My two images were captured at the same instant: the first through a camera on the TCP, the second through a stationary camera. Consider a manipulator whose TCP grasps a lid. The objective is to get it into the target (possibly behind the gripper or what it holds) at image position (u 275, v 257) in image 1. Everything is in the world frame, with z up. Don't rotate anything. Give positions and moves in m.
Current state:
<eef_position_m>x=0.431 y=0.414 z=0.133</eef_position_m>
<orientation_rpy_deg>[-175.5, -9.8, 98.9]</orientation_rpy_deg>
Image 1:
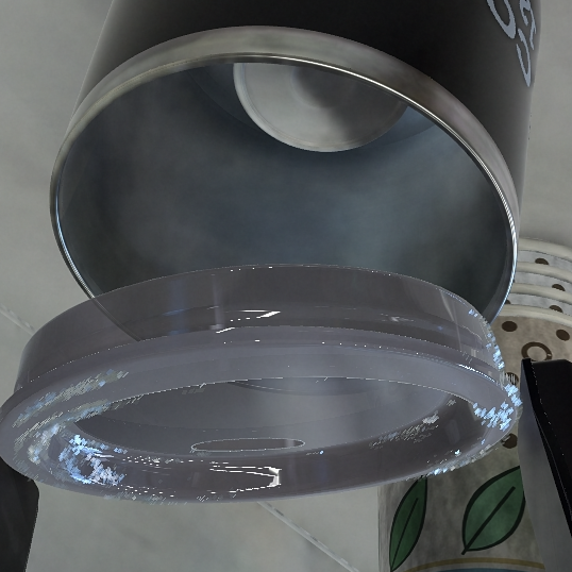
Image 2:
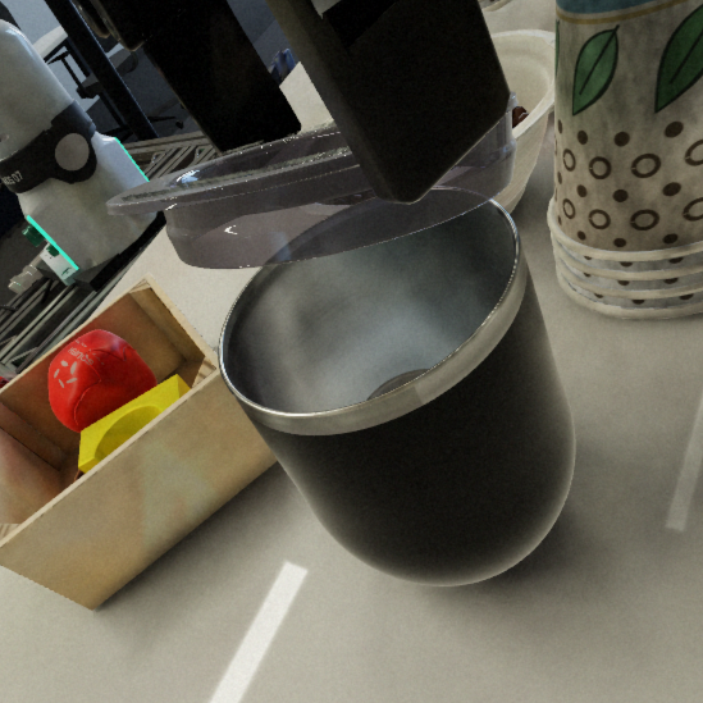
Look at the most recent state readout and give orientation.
[-175.5, -9.8, 98.9]
